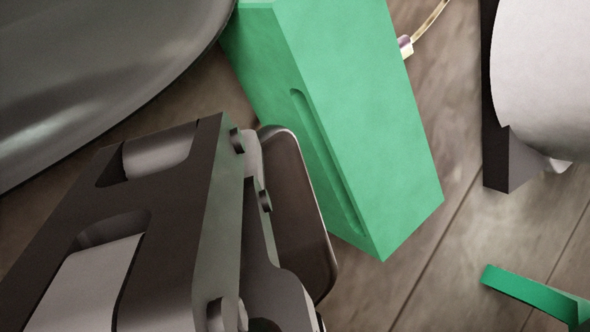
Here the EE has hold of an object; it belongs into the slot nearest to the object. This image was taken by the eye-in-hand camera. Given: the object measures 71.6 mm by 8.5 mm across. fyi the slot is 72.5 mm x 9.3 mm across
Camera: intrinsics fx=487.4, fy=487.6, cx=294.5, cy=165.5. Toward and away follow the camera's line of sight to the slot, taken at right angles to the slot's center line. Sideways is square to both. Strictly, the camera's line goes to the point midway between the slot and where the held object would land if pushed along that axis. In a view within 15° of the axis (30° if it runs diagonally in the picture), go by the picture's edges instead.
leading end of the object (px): (313, 203)
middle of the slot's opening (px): (330, 169)
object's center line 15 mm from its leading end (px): (285, 227)
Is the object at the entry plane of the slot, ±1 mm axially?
no
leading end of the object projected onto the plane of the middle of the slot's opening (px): (343, 177)
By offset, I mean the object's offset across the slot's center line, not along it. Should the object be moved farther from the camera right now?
Yes
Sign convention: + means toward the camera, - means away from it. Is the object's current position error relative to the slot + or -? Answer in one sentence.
The error is +.
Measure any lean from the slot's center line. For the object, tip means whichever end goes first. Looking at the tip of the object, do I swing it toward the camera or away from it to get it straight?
Toward
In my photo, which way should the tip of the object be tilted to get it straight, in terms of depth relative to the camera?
Toward the camera
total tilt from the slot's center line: 13°
